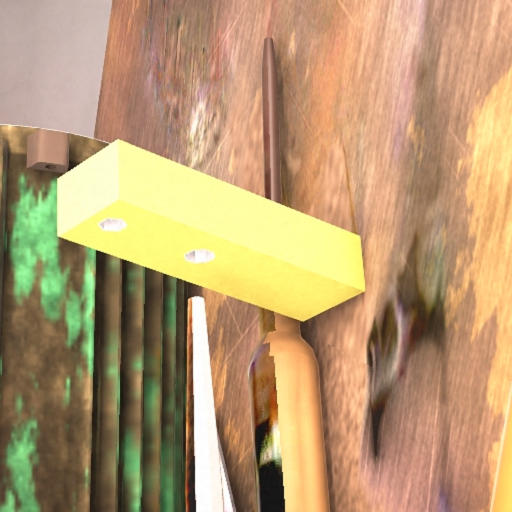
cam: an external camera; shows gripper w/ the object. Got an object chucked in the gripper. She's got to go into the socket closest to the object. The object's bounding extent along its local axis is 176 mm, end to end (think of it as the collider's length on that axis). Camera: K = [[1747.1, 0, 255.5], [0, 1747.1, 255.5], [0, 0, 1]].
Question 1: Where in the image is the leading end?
(196, 300)
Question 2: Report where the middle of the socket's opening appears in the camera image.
(199, 256)
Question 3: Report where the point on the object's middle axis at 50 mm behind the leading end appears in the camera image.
(201, 435)
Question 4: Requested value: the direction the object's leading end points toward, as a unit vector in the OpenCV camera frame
[-0.05, -0.89, 0.45]
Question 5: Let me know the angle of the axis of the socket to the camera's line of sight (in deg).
63 degrees
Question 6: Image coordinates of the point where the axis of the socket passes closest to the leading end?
(201, 302)
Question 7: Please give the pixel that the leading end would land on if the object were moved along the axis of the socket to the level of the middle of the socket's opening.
(194, 253)
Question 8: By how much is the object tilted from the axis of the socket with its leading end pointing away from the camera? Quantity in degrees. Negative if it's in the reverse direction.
0
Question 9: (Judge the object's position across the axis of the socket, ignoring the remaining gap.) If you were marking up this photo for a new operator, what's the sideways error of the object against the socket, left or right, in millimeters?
Left, 2 mm
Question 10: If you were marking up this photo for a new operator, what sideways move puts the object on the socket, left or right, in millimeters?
Right, 2 mm
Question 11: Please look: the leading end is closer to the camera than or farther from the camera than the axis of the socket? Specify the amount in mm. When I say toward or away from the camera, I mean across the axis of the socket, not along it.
Closer, 2 mm
